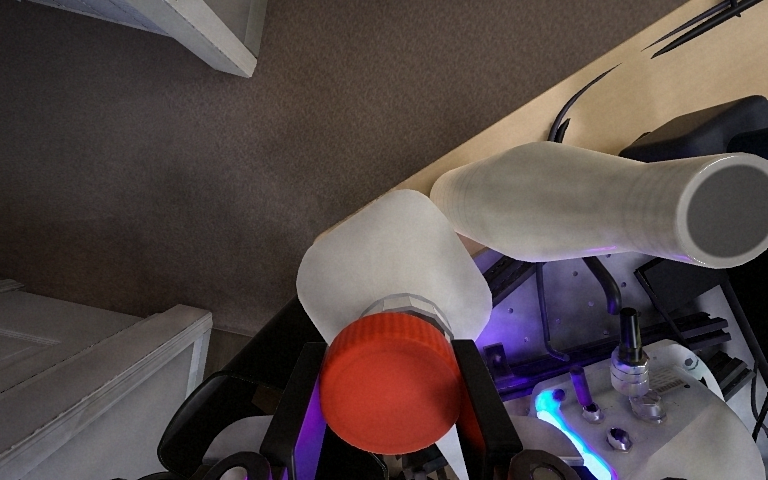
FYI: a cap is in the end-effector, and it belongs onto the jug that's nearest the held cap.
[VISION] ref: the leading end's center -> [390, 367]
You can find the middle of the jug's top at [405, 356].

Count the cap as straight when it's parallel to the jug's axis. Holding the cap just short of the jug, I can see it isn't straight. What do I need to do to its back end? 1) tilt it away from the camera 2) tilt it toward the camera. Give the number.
2
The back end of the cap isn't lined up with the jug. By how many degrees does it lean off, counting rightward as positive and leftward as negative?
-2°
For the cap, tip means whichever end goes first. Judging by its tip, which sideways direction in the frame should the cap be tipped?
Left
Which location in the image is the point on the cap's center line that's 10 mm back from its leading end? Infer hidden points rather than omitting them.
[390, 392]
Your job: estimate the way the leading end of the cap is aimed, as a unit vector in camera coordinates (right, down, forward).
[0.01, -0.27, 0.96]
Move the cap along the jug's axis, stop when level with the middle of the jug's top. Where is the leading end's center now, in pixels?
[389, 357]
